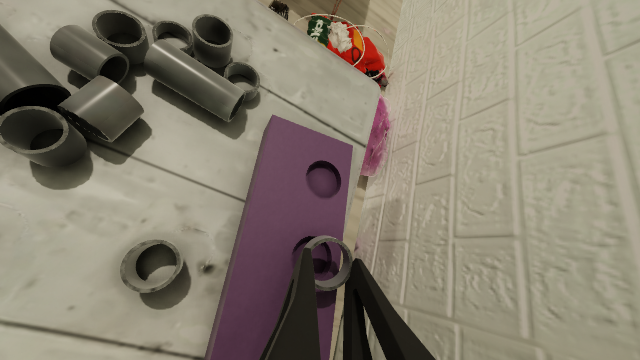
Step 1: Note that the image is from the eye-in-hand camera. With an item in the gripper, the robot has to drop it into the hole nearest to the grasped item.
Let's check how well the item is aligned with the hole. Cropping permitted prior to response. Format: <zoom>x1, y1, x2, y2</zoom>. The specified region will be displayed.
<zoom>270, 210, 370, 310</zoom>
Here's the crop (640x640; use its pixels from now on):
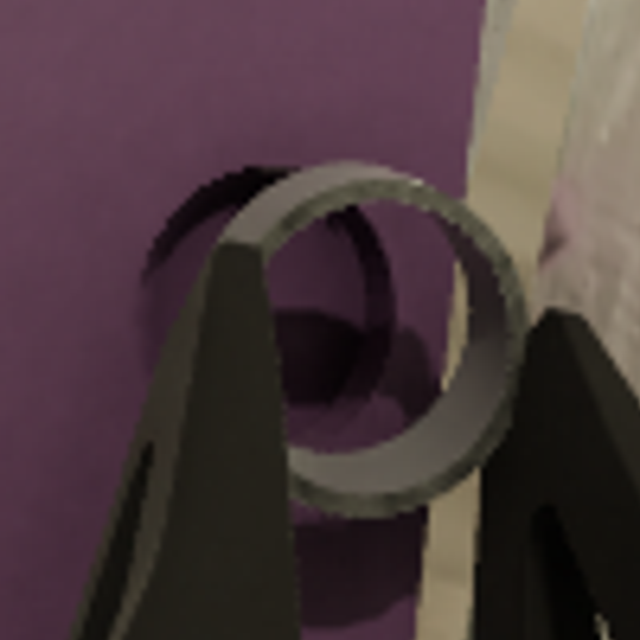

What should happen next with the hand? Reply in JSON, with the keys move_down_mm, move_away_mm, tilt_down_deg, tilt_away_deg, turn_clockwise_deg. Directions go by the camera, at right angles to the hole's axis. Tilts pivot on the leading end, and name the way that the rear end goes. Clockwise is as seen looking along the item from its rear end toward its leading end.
{"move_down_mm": 0.0, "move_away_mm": -0.1, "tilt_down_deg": -11, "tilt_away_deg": 10, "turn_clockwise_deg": 0}

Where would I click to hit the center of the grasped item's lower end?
(343, 316)

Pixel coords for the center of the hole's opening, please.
(271, 309)

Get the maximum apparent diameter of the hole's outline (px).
297 px

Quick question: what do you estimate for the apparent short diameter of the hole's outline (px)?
256 px

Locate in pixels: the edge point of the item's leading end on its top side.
(364, 163)

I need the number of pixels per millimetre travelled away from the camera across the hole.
9.2

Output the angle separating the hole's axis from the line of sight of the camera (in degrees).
24 deg

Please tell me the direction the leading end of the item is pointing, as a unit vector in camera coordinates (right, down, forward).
[-0.24, 0.10, 0.96]

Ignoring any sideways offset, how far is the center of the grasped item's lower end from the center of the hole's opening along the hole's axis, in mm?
16.1 mm

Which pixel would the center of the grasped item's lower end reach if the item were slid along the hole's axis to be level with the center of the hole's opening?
(272, 309)

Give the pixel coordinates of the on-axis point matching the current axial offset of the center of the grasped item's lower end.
(342, 317)
